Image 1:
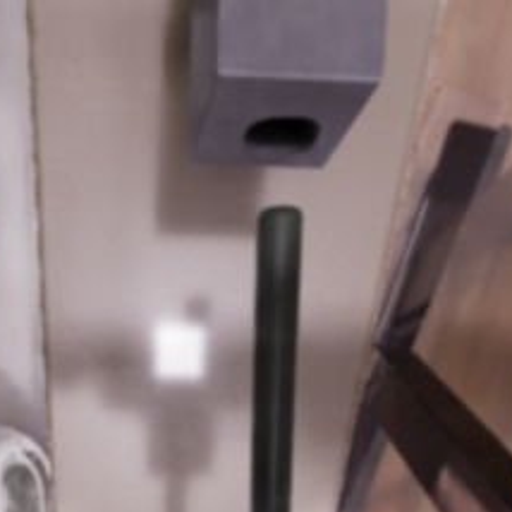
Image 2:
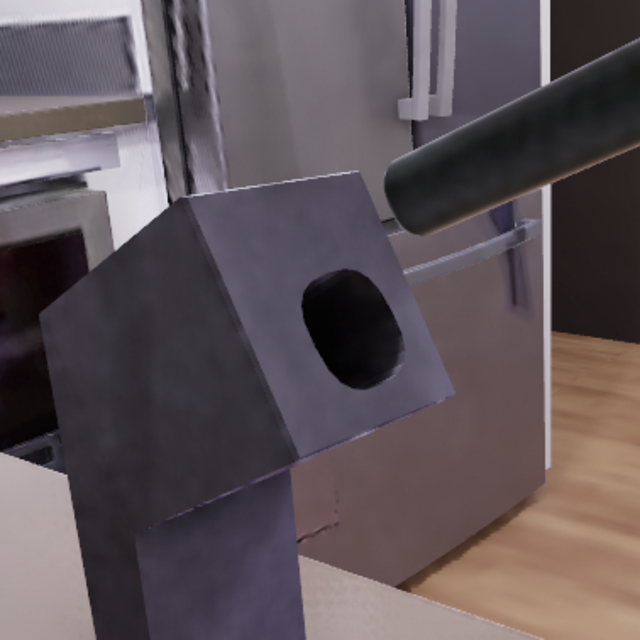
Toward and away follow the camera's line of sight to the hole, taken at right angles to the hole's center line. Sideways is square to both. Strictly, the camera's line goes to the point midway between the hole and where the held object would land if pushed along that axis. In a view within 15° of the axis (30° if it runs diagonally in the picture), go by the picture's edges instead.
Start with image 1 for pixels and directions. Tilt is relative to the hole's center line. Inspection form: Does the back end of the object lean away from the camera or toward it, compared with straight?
The back end leans 7° away from the camera.

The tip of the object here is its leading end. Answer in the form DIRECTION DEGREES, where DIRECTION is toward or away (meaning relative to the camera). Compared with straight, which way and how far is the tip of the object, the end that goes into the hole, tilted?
toward 7

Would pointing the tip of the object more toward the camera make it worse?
Yes

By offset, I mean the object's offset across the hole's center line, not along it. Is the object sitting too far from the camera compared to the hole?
No

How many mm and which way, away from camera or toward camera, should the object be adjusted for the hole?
8.3 mm away from the camera.
